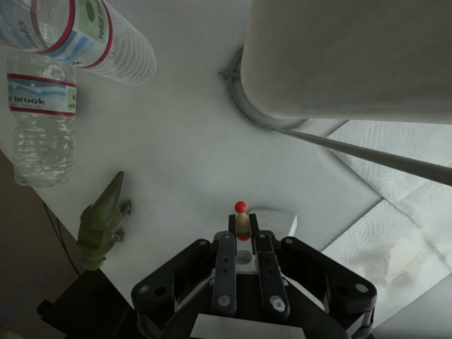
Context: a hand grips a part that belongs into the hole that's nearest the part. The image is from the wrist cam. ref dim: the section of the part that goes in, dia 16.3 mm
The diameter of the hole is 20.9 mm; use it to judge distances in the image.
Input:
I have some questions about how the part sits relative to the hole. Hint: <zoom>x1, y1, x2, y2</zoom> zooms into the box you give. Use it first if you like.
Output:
<zoom>210, 190, 310, 290</zoom>
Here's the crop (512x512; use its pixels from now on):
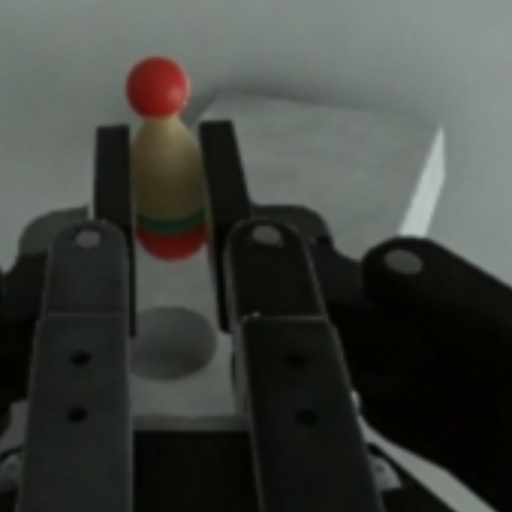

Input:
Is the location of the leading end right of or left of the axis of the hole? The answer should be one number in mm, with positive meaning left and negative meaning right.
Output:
-3.8

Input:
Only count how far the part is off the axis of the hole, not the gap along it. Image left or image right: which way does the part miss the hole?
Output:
Image right

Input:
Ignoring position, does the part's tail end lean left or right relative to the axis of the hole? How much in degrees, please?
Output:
Right, 0.7°

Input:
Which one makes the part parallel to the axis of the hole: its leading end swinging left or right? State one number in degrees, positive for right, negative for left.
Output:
+0.7

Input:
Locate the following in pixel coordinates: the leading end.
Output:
(173, 243)

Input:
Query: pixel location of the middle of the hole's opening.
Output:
(165, 341)

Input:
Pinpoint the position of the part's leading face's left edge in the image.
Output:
(139, 246)

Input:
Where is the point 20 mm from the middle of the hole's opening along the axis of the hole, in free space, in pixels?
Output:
(155, 256)

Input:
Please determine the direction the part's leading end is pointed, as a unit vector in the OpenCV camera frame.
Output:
[0.11, 0.95, 0.28]

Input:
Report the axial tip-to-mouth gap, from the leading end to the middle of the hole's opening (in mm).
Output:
23.0 mm

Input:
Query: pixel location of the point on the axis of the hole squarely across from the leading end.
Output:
(153, 243)
